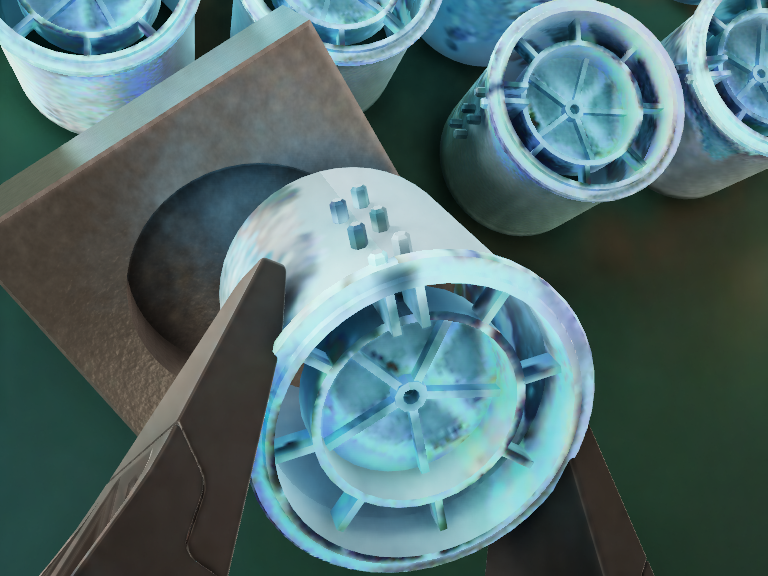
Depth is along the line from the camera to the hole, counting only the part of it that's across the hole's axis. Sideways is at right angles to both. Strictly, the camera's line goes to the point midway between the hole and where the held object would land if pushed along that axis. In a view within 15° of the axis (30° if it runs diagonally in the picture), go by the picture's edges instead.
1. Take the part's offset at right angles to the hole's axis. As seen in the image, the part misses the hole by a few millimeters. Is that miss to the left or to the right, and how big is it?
To the right, 16.0 mm
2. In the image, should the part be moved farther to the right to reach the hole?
No
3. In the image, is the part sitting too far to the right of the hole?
Yes
